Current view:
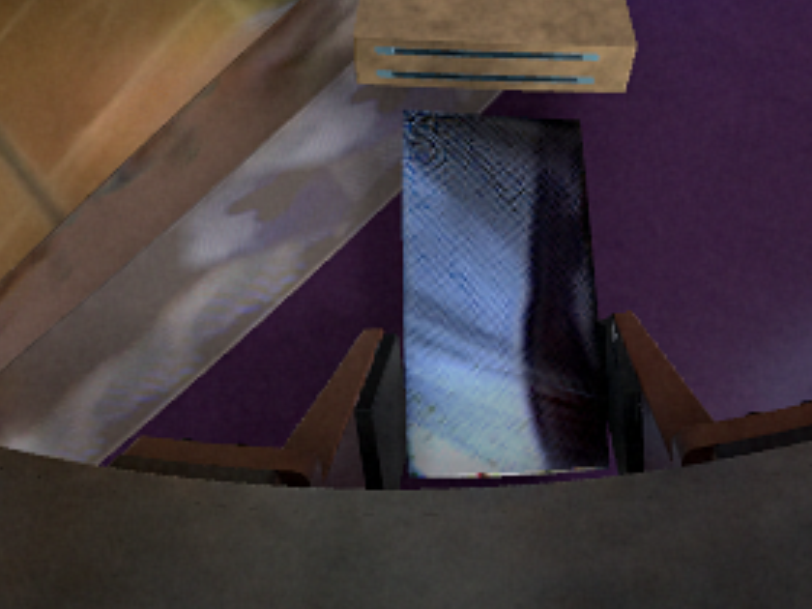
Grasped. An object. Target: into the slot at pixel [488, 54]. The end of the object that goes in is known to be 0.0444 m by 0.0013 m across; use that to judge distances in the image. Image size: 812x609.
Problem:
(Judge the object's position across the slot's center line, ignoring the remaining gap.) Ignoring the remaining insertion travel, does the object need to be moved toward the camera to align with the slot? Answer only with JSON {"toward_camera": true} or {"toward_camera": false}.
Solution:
{"toward_camera": true}
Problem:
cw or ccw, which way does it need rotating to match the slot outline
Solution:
ccw
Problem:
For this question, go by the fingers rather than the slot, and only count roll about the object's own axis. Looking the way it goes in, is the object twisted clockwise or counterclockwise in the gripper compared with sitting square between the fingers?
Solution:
It's twisted clockwise in the gripper.
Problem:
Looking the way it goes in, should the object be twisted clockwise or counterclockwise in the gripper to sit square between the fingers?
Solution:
It should be twisted counterclockwise in the gripper.
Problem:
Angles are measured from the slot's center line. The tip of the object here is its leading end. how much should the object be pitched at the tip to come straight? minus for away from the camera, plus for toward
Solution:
-12°
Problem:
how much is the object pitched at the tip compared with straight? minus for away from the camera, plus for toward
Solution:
+12°
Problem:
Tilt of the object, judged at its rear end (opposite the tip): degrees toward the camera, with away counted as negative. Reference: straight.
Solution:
-12°
